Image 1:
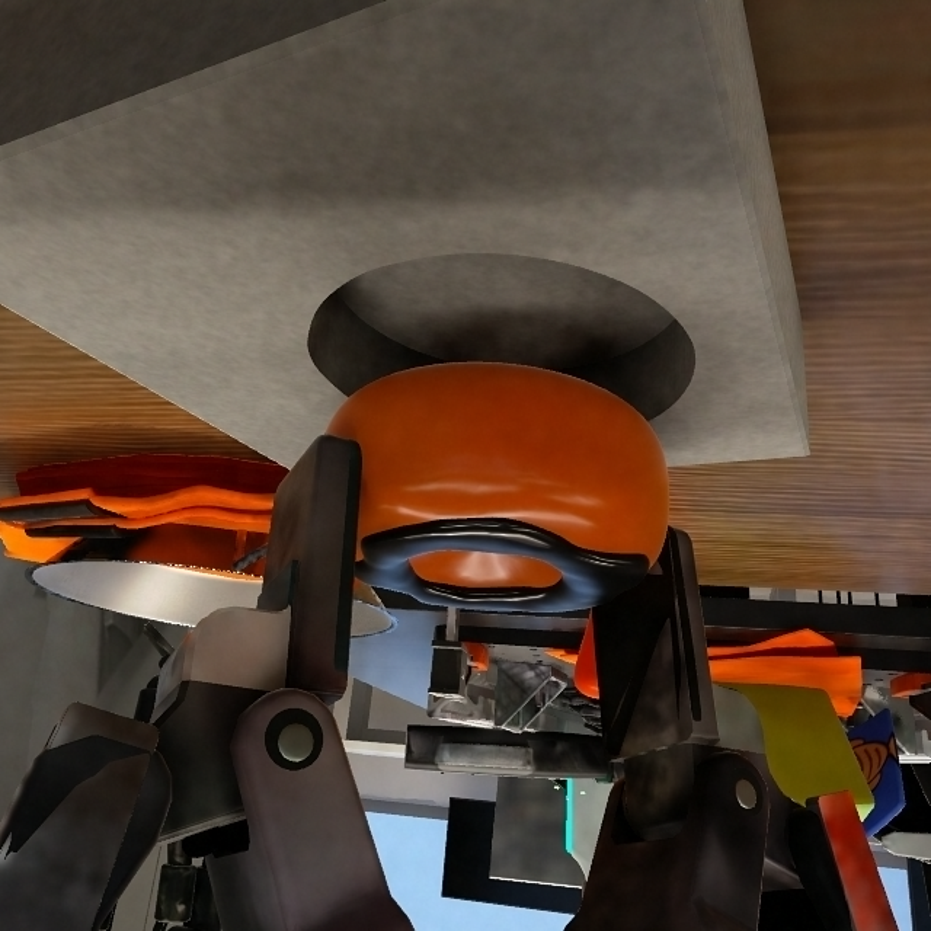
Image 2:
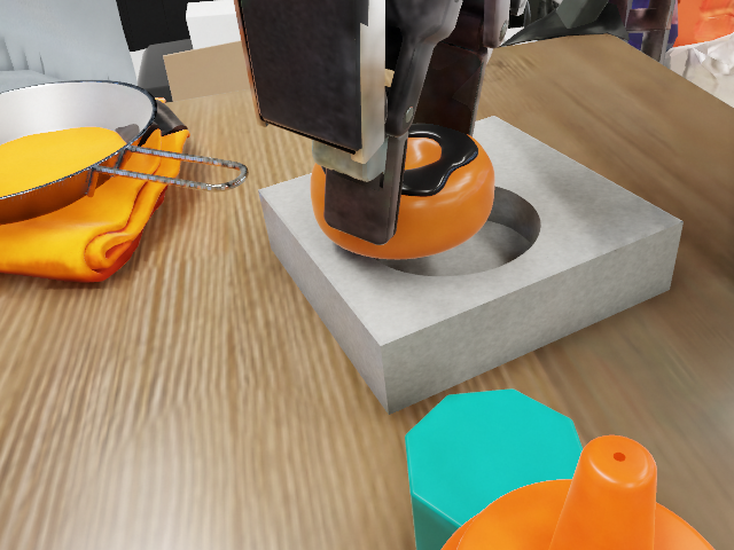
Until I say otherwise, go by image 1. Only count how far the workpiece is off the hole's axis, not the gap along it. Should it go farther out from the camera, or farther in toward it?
Farther in toward the camera, 16 mm.
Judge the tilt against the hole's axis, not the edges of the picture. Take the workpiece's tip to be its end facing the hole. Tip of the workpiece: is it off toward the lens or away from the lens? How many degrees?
Away from the lens, 2°
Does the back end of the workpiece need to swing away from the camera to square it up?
Yes
